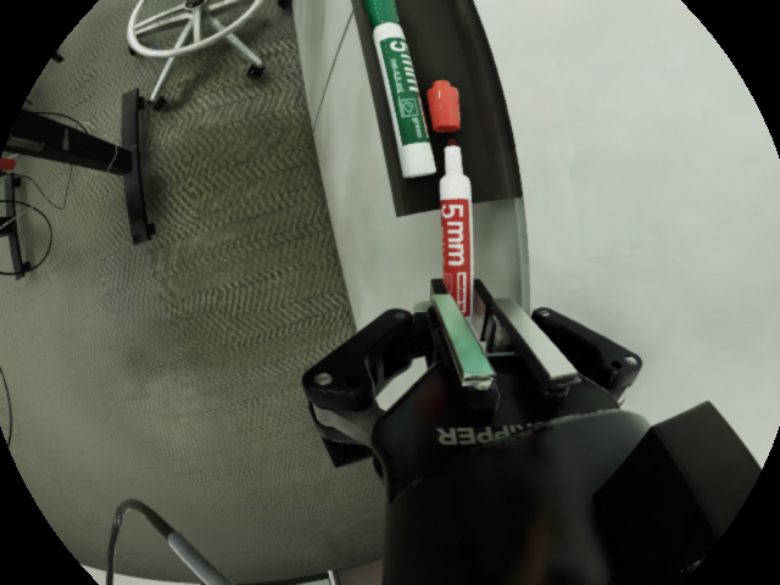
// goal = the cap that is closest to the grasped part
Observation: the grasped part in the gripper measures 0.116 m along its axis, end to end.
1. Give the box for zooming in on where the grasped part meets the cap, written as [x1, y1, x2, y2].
[390, 80, 520, 210]
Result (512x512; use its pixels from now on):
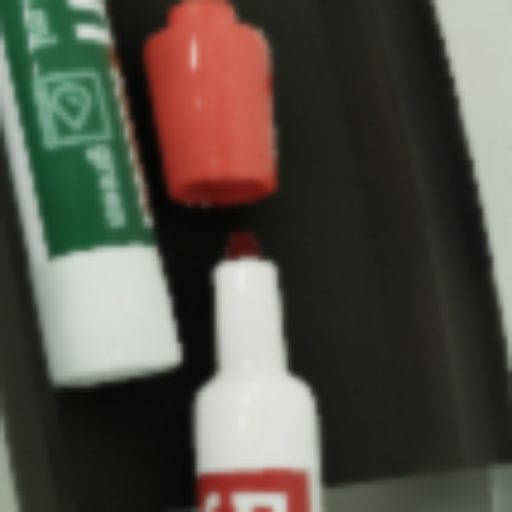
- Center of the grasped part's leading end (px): [241, 233]
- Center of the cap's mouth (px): [222, 192]
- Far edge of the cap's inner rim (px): [223, 204]
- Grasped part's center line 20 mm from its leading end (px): [252, 368]
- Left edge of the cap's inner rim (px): [175, 195]
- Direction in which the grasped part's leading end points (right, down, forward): [-0.06, -0.97, -0.25]
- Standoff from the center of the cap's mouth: 6.8 mm
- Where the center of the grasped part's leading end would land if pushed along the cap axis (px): [237, 188]
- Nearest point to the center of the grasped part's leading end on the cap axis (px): [226, 236]

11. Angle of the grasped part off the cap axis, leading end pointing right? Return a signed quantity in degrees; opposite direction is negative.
0

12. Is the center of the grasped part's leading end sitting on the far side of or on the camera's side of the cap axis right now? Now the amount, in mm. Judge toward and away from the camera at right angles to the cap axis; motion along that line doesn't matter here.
Unclear from this view: somewhere between 7.0 mm to the camera's side and 5.0 mm to the far side. A closer look or another angle would help.
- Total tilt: 2°
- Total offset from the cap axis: 2.8 mm
